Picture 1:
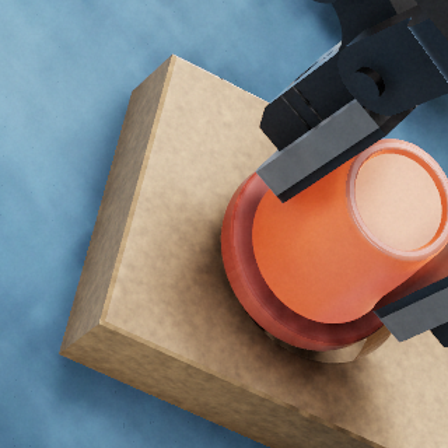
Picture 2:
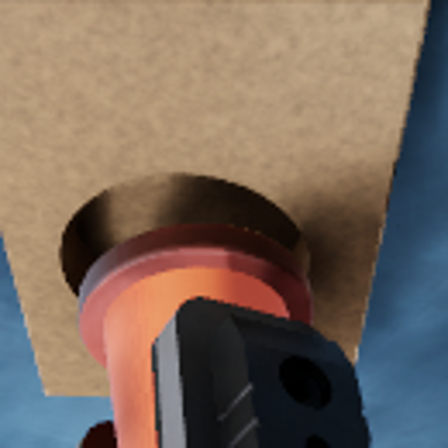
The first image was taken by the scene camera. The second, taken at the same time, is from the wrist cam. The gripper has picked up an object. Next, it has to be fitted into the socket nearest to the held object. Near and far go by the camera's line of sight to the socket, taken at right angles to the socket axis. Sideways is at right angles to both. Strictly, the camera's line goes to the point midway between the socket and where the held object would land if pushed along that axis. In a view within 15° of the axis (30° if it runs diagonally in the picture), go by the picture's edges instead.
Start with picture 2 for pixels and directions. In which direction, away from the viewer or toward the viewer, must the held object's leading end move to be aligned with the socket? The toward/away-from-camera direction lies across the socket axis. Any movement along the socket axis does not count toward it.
toward
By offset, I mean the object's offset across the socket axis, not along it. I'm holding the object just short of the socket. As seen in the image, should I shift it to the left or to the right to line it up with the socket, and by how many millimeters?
To the left, 1.9 mm
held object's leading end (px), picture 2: (194, 301)
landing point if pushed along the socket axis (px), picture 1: (298, 262)
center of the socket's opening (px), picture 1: (316, 262)
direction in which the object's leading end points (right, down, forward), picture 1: [-0.46, 0.26, 0.85]
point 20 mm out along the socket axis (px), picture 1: (379, 219)
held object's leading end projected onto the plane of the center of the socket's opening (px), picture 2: (195, 283)
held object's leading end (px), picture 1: (308, 255)
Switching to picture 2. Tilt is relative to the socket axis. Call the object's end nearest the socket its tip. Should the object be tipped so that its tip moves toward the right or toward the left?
Its tip should move toward the right.
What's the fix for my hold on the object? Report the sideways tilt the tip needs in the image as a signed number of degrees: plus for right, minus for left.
5°
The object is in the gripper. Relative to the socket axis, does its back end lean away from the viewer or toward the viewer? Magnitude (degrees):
1 degree away
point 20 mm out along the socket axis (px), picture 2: (176, 381)
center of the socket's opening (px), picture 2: (183, 267)
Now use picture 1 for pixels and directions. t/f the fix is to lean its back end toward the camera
false
